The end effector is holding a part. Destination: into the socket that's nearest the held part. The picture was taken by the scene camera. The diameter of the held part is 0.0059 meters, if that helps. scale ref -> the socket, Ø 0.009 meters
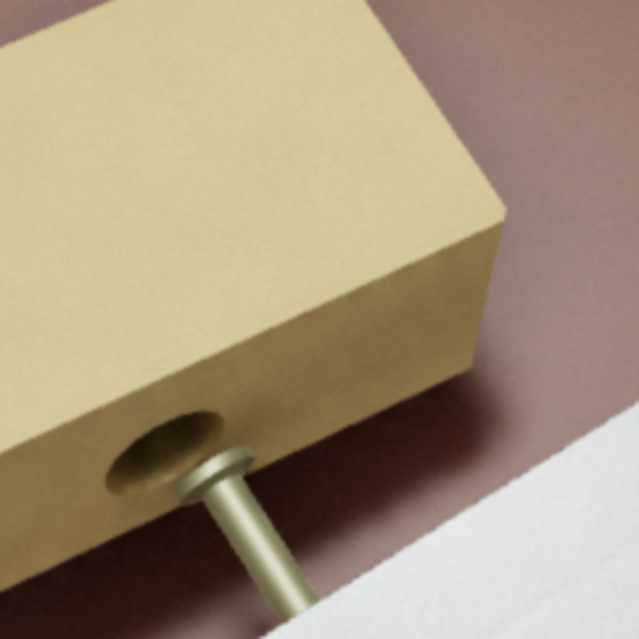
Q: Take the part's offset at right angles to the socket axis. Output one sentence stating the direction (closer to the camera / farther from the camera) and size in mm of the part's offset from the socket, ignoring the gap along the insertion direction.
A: The part is 2 mm farther from the camera.
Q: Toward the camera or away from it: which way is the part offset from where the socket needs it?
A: Away
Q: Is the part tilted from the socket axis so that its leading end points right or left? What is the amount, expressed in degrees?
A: 1° left
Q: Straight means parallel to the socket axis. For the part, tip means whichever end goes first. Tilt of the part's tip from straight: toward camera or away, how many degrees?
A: Toward, 11°
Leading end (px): (210, 470)
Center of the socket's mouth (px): (164, 453)
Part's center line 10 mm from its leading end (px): (289, 594)
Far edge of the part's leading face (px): (214, 478)
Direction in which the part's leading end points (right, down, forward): [-0.54, -0.82, 0.18]
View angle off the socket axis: 67°
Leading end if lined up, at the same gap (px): (179, 476)
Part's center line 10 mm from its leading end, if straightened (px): (284, 589)
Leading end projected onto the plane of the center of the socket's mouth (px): (196, 447)
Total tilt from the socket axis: 11°
